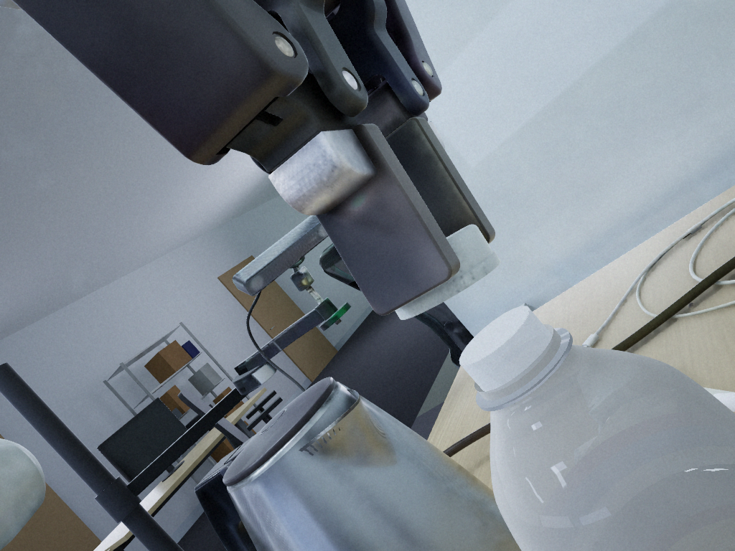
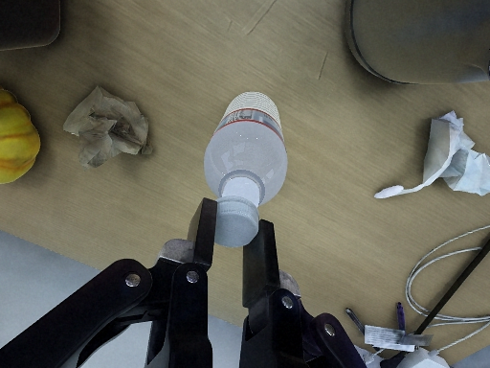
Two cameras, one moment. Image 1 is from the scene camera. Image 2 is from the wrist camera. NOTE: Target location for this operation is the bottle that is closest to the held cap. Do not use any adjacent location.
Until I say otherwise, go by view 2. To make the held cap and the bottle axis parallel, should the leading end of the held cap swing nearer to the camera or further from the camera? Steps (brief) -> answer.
If it were straight, the held cap would be seen about 36° from end-on
It's seen about 46° from end-on
Its tail end leans 46 - 36 = 10° further from the camera, so its leading end points nearer to the camera
=> further
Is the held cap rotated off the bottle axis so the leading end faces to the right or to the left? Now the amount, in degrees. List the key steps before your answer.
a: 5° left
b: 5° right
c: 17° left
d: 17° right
Leading end at (232, 215)
10 mm back along its center line: (231, 229)
If it were straight, that would be at (230, 226)
The difference has a component of 1.6 px to the right
At about 1.99 px/mm, that's 1.6 / 1.99 = 0.8 mm
Its tail end leans asin(0.8 / 10) = 5° that way, so its leading end points to the left
=> a
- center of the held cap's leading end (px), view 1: (450, 290)
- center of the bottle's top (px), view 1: (493, 334)
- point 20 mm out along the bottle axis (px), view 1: (440, 275)
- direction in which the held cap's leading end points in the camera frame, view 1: [0.51, 0.86, 0.01]
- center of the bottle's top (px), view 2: (240, 200)
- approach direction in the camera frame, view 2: [0.06, -0.48, 0.88]
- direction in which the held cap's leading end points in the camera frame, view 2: [0.01, -0.63, 0.77]
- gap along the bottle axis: 16.0 mm
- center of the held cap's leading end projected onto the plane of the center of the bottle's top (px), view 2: (235, 199)
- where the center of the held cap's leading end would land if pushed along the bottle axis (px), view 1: (492, 339)
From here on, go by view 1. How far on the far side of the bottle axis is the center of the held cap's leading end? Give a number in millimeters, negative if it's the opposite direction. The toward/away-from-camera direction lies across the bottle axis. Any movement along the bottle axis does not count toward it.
-2.8
